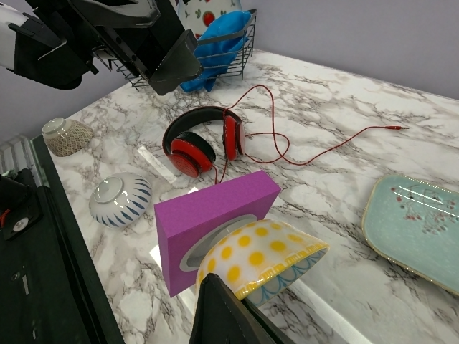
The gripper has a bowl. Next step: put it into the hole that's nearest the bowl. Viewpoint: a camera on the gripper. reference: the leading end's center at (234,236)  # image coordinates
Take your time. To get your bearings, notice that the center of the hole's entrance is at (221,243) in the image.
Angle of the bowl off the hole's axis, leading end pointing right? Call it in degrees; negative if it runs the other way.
3.6

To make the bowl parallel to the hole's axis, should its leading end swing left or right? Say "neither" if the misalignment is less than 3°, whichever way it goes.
left

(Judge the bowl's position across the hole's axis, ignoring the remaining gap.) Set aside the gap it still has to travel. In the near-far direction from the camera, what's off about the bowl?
It's too near the camera.

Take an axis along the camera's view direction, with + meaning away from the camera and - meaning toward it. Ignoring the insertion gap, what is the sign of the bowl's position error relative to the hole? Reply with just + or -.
-

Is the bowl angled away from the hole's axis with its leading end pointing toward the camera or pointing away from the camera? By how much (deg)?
away, 4.9°

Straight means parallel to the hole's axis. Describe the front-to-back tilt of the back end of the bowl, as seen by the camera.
Leaning toward the camera
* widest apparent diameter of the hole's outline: 78 px
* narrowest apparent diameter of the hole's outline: 23 px
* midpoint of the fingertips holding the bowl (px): (226,274)
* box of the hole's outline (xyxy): [186, 219, 251, 267]
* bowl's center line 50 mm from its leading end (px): (264,289)
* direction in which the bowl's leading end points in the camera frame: [-0.46, -0.63, 0.62]
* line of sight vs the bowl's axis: 68.6°
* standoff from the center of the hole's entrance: 5.3 mm
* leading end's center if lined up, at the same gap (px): (224,248)
